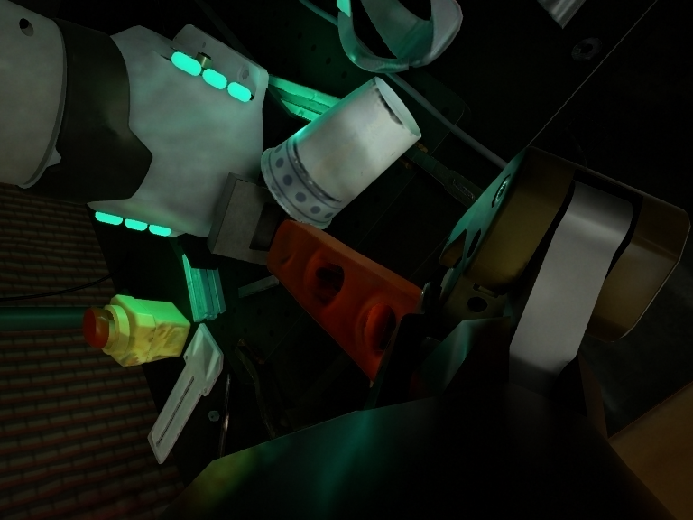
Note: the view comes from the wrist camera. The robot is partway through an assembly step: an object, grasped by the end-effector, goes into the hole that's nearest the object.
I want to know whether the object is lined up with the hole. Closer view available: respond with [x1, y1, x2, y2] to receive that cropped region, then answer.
[220, 170, 390, 340]
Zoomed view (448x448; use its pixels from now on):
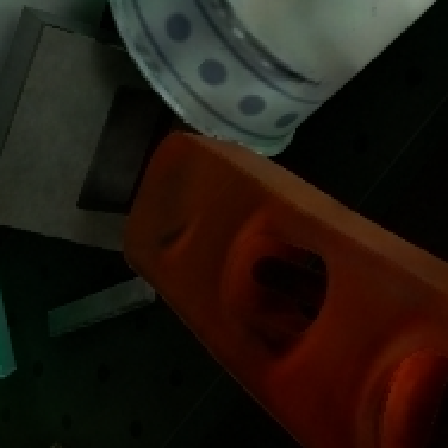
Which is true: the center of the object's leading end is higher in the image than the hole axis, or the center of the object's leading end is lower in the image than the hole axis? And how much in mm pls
Higher, 0.1 mm
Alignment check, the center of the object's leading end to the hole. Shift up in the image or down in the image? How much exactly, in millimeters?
Down, 0.1 mm
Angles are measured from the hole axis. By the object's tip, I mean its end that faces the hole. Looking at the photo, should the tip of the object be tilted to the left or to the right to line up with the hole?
To the right.
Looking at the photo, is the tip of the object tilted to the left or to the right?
To the left.
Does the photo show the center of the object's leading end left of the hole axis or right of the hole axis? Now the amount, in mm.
Left, 0.1 mm
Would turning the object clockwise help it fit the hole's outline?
No.
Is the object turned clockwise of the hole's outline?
Yes.
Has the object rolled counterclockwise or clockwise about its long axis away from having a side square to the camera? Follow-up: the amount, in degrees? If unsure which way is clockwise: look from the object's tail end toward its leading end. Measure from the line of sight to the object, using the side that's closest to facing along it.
Counterclockwise, 19.8°
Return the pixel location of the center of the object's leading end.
x=168, y=192
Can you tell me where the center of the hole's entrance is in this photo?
x=128, y=152
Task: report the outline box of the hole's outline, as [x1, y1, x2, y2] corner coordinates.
[77, 87, 179, 214]
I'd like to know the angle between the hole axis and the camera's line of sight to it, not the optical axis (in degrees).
22.9°
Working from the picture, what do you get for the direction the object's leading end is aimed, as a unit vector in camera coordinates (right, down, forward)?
[-0.49, -0.33, 0.80]
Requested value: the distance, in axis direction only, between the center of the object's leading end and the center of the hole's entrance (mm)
37.6 mm
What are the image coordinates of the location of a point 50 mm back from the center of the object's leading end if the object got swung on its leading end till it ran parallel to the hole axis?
x=237, y=260
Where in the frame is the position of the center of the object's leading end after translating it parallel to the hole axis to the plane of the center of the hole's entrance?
x=128, y=152
